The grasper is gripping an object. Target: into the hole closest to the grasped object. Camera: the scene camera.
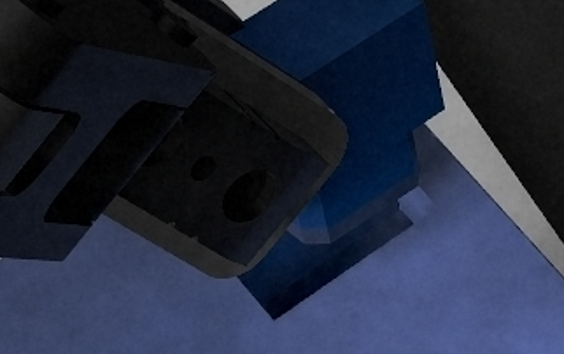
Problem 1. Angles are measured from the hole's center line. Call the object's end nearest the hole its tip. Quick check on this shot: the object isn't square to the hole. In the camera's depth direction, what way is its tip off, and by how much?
Toward the camera, 10°
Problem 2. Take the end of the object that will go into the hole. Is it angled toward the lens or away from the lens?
Toward the lens
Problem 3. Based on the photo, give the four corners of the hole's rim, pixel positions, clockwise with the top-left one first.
(208, 243), (370, 132), (437, 207), (274, 320)
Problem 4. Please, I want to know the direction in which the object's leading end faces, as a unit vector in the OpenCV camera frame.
[0.12, 0.70, 0.70]
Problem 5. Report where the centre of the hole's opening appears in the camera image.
(322, 225)
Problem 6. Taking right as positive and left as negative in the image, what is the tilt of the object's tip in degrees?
-7°
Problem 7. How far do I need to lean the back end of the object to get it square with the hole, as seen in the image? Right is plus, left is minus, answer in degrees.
-7°
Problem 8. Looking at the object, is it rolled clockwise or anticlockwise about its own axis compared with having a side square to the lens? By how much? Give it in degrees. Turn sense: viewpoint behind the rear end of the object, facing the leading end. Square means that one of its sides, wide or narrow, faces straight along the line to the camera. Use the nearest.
30 deg anticlockwise
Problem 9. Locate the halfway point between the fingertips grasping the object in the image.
(197, 125)
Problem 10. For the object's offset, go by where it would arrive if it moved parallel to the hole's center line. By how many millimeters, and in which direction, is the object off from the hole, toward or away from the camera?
1.7 mm toward the camera
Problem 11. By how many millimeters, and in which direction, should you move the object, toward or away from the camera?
1.7 mm away from the camera
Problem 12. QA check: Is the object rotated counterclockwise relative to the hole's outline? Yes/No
Yes
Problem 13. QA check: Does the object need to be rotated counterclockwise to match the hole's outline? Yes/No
No
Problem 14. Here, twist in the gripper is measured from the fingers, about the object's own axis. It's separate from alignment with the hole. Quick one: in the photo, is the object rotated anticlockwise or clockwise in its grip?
It's rotated anticlockwise in its grip.
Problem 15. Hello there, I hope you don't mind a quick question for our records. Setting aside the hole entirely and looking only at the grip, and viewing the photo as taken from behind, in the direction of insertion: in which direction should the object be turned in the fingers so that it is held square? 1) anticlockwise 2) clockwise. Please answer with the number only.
2
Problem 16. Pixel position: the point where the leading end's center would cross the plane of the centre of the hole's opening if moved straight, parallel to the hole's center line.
(361, 222)
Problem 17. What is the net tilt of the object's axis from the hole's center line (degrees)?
12
